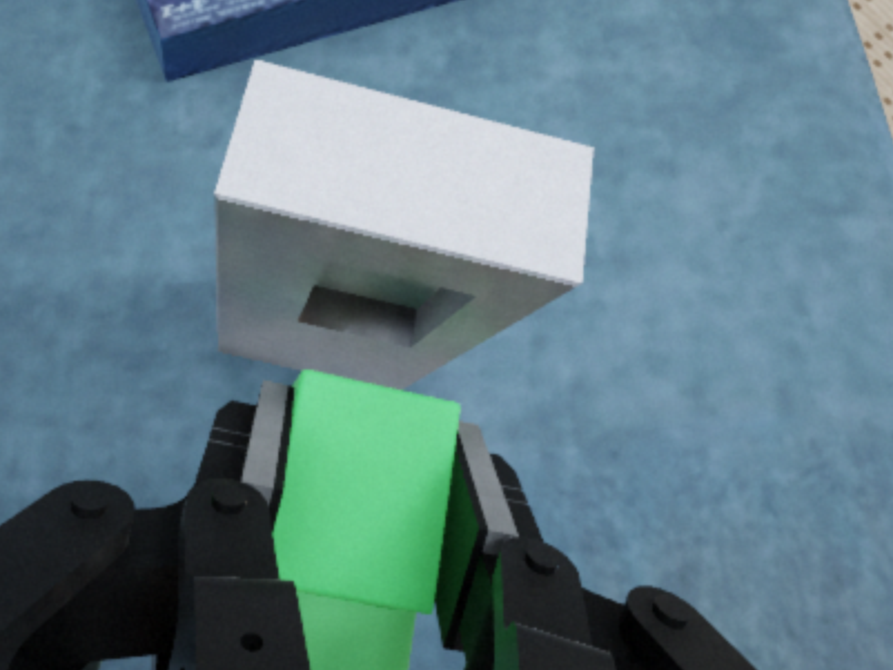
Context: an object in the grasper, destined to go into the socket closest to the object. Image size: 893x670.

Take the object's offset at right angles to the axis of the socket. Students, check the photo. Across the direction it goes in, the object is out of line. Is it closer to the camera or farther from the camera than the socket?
Closer
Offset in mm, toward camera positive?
4.4 mm
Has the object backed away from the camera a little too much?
No
